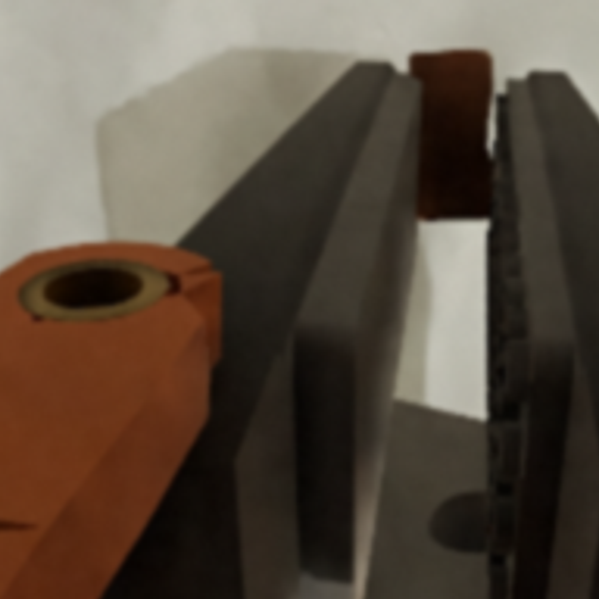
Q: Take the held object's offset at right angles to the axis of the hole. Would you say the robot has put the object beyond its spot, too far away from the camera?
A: Yes
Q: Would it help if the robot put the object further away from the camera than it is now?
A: No
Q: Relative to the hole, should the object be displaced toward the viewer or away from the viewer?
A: Toward the viewer
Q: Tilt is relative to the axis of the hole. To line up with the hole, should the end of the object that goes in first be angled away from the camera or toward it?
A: away
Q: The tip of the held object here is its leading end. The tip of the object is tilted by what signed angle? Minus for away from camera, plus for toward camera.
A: +15°
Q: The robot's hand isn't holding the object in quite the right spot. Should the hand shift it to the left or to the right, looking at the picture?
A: It should shift it to the right.
